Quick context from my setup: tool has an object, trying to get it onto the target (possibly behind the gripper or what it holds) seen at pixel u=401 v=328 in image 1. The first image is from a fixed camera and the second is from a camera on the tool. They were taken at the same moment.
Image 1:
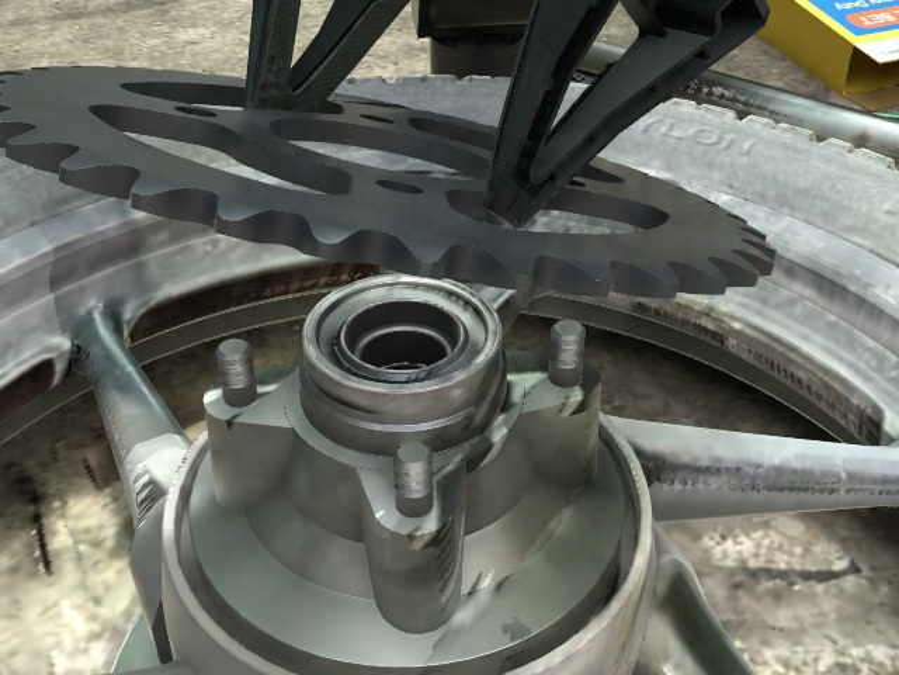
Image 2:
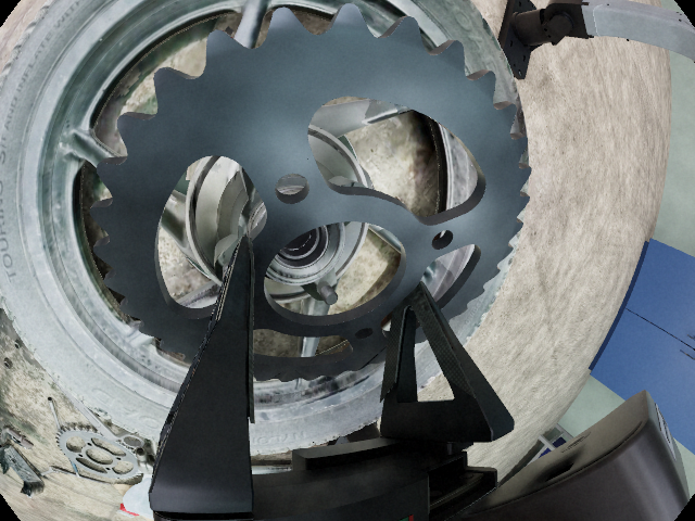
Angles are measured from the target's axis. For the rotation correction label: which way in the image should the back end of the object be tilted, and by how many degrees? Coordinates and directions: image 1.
Left, 13°

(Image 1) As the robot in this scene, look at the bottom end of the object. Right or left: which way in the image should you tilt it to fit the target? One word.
right

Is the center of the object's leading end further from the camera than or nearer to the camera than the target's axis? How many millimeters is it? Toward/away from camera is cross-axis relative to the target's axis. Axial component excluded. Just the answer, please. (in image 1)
0 mm

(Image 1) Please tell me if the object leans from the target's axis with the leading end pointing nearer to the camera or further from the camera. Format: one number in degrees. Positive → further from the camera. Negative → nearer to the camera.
-18

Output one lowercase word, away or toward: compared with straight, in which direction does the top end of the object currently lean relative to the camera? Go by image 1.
away
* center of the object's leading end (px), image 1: (382, 171)
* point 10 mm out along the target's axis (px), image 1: (400, 298)
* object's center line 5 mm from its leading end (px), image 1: (385, 151)
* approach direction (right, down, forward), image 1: [0.01, 0.80, 0.60]
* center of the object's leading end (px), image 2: (334, 272)
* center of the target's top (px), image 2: (300, 241)
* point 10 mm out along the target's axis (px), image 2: (304, 246)
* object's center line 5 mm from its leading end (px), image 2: (337, 280)
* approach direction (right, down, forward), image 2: [-0.37, -0.35, 0.86]
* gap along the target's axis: 49 mm
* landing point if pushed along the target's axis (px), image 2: (306, 239)
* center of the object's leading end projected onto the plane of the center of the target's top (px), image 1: (389, 328)

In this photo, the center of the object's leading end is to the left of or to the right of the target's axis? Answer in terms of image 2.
right
